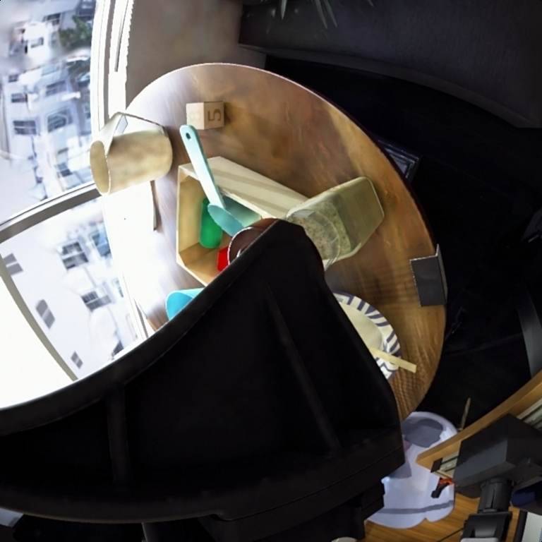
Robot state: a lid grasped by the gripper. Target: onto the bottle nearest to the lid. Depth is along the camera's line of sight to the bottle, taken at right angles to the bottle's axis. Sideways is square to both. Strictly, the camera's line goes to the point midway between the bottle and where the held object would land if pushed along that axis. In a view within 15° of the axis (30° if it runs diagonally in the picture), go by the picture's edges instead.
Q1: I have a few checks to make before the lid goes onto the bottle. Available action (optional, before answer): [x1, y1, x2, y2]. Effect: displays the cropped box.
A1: [170, 150, 380, 360]
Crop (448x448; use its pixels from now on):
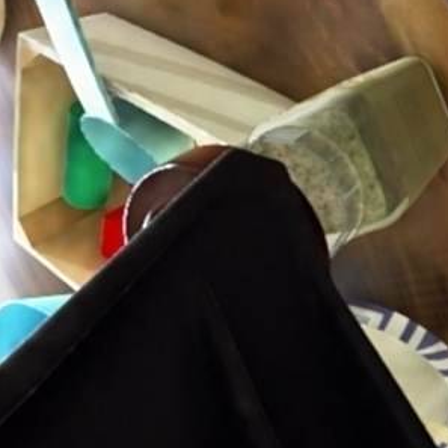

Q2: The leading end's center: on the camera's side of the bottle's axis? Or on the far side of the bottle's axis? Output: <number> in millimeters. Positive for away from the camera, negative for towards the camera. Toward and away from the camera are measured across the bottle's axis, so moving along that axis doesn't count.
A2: -9.9

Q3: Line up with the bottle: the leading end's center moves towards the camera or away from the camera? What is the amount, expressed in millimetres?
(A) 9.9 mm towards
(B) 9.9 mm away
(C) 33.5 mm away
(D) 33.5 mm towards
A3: B

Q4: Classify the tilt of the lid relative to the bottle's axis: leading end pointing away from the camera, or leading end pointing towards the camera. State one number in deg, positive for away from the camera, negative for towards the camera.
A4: -1.0

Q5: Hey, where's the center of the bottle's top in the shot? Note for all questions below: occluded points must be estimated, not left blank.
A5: (282, 205)

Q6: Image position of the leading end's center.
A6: (236, 243)

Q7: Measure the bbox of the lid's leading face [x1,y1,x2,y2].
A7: [156, 143, 330, 331]

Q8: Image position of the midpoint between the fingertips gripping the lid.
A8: (189, 222)

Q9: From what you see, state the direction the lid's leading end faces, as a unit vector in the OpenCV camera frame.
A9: [0.58, -0.45, 0.68]

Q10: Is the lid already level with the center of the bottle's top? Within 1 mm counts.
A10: no

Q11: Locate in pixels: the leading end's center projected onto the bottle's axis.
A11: (209, 260)

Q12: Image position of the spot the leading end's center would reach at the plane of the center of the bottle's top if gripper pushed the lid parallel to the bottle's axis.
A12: (307, 187)

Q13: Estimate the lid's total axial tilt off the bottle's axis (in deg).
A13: 1.0 degrees
